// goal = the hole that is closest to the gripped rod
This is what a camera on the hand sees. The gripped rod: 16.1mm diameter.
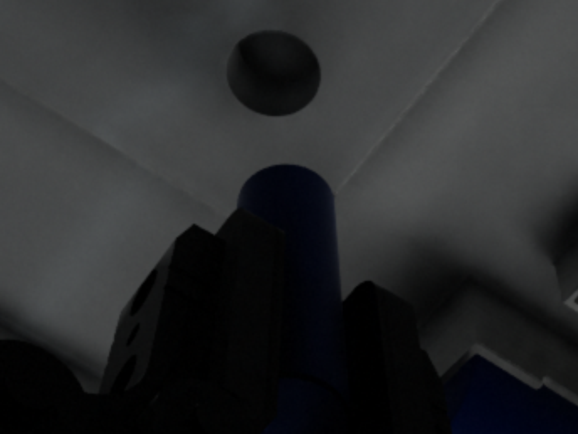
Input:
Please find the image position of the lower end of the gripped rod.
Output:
(285, 204)
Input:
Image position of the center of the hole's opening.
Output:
(273, 74)
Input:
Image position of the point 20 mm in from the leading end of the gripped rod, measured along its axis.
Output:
(285, 278)
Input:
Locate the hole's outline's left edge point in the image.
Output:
(226, 62)
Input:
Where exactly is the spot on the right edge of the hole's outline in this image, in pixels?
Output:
(318, 85)
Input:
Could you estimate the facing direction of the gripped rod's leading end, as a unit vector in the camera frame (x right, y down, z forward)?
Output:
[-0.03, -0.45, 0.89]
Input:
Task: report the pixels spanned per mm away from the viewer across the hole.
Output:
5.0
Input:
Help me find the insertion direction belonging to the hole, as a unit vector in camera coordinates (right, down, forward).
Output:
[0.08, -0.45, 0.89]
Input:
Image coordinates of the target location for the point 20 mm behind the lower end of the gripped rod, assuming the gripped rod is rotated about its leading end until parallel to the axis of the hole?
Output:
(270, 278)
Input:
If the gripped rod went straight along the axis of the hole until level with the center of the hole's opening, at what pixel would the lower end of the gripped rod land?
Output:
(299, 142)
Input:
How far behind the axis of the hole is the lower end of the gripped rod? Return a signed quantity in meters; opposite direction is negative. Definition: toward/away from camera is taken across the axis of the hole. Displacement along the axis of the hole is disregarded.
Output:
0.0123
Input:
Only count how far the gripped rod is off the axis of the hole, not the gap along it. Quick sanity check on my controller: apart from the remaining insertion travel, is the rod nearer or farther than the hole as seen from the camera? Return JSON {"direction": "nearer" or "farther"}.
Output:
{"direction": "farther"}
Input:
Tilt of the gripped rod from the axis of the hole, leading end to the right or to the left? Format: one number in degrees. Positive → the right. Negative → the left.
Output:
-6
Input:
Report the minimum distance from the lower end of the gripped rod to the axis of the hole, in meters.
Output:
0.0144
